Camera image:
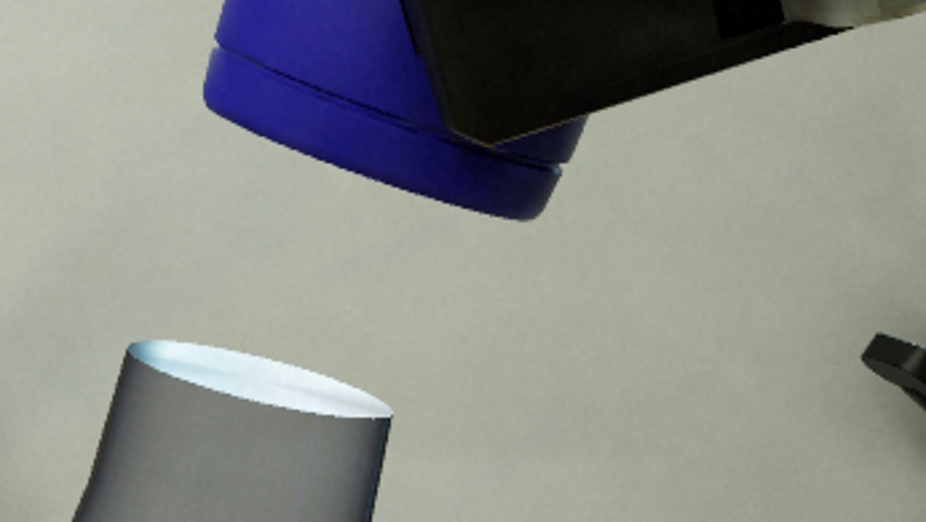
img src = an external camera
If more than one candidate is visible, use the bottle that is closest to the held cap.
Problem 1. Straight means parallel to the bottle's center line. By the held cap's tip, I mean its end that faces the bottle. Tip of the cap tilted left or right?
Left

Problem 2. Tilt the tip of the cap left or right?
Right

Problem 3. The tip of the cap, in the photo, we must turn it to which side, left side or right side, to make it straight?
right

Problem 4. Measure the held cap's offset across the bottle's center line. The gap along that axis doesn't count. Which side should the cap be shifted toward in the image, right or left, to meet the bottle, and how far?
Left, 4 mm

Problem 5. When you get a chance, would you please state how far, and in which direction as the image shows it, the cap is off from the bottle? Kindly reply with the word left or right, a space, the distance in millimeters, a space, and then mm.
right 4 mm

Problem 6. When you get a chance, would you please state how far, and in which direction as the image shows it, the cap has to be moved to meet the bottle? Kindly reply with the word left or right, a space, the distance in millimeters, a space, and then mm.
left 4 mm

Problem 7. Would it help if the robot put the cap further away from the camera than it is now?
Yes
